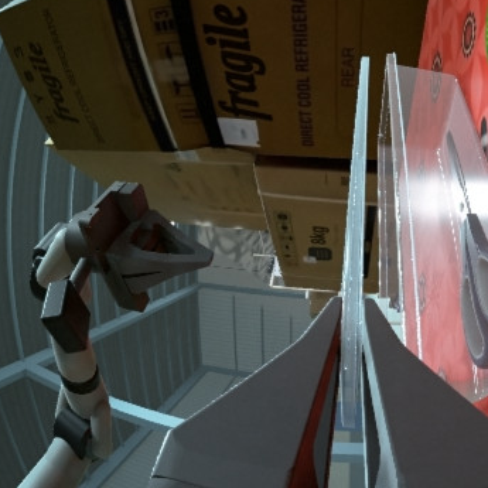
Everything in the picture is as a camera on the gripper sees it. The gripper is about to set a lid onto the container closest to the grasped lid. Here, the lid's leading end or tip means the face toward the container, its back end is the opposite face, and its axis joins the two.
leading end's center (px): [362, 194]
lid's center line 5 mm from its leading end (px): [355, 194]
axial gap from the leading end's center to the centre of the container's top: 16.6 mm
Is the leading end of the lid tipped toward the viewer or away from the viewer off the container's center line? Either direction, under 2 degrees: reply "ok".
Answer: ok
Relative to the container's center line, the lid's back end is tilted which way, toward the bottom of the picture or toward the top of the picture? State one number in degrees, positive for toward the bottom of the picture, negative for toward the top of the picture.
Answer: 0.0
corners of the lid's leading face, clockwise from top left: [369, 55], [361, 338], [354, 431], [362, 157]
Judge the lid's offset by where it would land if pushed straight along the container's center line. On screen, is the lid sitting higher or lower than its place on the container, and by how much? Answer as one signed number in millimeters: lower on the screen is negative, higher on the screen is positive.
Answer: +9.7 mm
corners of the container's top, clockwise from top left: [387, 50], [406, 400], [379, 426], [378, 146]
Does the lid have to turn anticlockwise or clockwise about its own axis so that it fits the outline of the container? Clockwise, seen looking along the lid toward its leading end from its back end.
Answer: clockwise
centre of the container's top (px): [385, 209]
